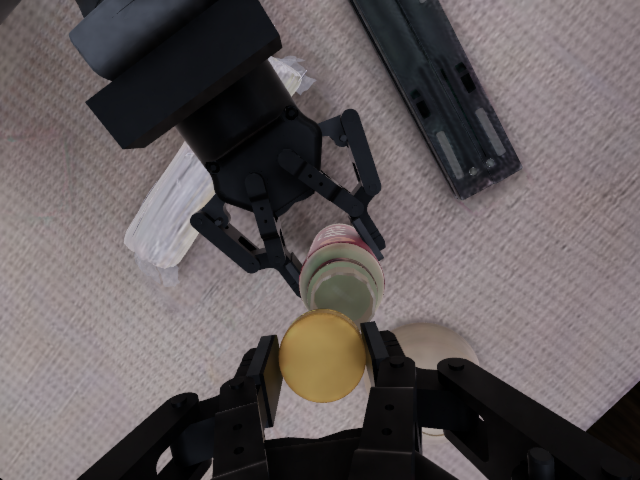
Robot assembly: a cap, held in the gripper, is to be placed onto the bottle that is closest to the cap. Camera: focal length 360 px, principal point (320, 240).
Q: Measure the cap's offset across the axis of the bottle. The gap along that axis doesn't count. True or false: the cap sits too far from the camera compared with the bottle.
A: True
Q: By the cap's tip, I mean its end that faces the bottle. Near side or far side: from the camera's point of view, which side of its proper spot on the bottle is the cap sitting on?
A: Far side
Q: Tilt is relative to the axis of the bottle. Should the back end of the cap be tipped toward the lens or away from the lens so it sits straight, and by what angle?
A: Away from the lens, 14.2°
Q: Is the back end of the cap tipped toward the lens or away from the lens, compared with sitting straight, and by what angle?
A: Toward the lens, 14.2°
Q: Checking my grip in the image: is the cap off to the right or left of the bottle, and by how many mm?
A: Left, 10 mm
